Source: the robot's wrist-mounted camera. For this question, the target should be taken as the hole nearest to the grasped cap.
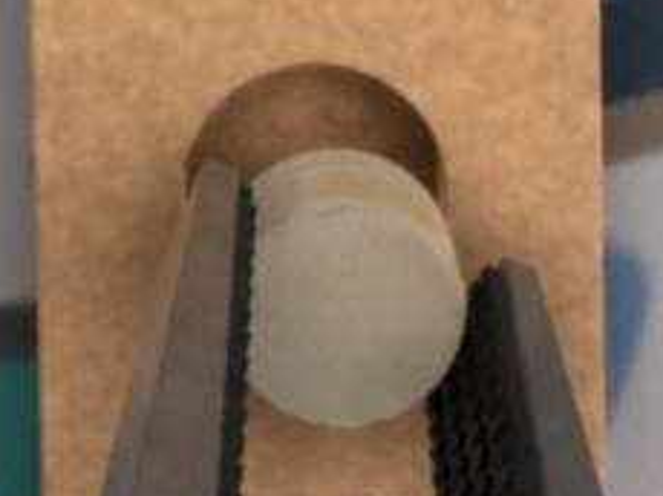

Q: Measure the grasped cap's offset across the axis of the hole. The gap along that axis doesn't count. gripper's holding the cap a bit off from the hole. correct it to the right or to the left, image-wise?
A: to the left

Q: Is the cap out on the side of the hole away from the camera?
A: Yes

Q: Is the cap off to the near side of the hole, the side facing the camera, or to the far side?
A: far

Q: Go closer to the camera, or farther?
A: Closer.

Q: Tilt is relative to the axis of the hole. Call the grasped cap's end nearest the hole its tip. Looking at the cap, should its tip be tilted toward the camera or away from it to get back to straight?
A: away
